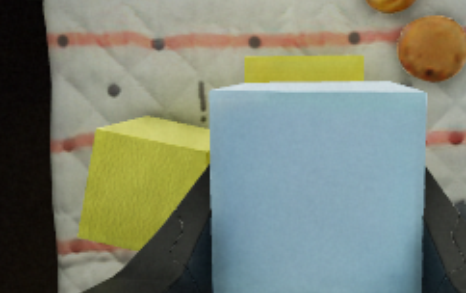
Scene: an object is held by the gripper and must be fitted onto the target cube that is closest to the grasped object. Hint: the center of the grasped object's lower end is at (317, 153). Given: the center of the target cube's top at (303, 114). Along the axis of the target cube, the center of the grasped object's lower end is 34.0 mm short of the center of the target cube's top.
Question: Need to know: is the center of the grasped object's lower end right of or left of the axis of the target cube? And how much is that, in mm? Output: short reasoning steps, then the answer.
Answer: Leading end at (317, 153), target cube at (303, 114)
Gap along the axis ≈ 34.0 mm
Pushed straight on, it lands at (317, 140)
Its miss has a component of 14.2 px right
Scale that way ≈ 1.96 px/mm
Offset = 14.2 / 1.96 = 7.2 mm
Answer: 7.2 mm right
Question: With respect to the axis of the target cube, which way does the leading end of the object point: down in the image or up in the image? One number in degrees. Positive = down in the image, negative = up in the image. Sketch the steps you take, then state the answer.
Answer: Leading end at (317, 153)
50 mm back along its center line: (316, 188)
If it were straight, that would be at (316, 184)
The difference has a component of 4.1 px down in the image
At about 3.24 px/mm, that's 4.1 / 3.24 = 1.3 mm
Its back end leans asin(1.3 / 50) = 1° that way, so its leading end points up in the image
Answer: -1
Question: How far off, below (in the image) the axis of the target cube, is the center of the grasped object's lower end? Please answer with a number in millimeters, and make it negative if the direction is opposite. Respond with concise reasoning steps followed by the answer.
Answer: Leading end at (317, 153), target cube at (303, 114)
Gap along the axis ≈ 34.0 mm
Pushed straight on, it lands at (317, 140)
Its miss has a component of 25.5 px down in the image
Scale that way ≈ 1.95 px/mm
Offset = 25.5 / 1.95 = 13.1 mm
Answer: 13.1
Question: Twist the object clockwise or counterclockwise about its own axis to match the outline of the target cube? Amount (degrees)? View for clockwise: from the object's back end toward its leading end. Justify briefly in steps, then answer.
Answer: Across its leading end, its midline runs from (246, 152) to (389, 153)
Matched to the target cube, that would run from (246, 152) to (389, 153)
So it's rolled about 0°
Answer: 0°
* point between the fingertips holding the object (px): (311, 148)
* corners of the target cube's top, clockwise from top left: (243, 55), (364, 54), (364, 174), (244, 172)
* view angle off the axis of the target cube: 6°
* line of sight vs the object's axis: 12°
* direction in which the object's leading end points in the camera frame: [0.05, -0.08, 1.00]
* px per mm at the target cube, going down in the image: 2.0
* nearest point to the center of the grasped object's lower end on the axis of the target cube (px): (300, 122)
